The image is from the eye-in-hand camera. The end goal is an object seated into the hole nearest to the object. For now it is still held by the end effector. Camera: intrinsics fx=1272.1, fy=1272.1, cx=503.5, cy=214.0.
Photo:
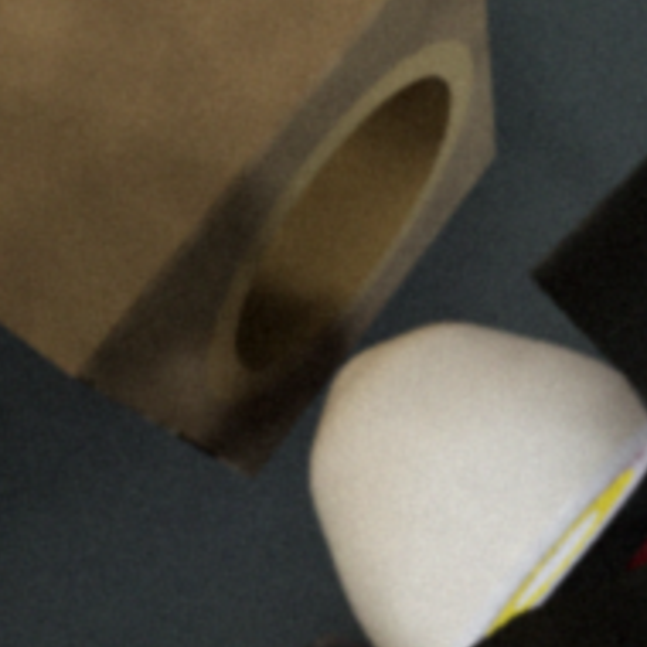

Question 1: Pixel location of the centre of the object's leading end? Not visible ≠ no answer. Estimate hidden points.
[345, 368]

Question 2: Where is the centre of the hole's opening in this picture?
[349, 225]

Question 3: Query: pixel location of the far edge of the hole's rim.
[382, 256]

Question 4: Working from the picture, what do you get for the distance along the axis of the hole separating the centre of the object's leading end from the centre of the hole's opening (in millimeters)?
9 mm

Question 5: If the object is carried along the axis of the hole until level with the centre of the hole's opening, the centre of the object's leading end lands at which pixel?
[280, 322]

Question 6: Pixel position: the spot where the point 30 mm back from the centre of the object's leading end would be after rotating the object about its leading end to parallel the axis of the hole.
[568, 524]

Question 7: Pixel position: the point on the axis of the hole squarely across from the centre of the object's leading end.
[415, 270]

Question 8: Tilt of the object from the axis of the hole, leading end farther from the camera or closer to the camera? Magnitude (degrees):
farther, 5 deg

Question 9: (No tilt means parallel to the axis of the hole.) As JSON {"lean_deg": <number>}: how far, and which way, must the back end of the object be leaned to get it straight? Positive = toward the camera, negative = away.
{"lean_deg": -5}

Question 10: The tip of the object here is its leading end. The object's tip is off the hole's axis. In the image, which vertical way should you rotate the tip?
Down
